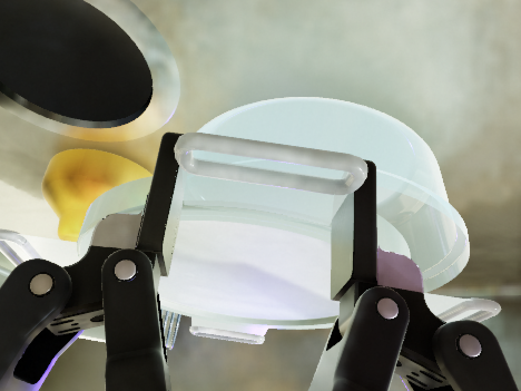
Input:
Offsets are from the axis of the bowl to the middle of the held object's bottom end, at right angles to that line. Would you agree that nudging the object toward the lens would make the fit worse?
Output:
No
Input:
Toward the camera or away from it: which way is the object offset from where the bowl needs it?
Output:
Away
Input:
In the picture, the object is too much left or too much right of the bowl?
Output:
Too much left
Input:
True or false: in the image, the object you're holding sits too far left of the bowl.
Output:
True
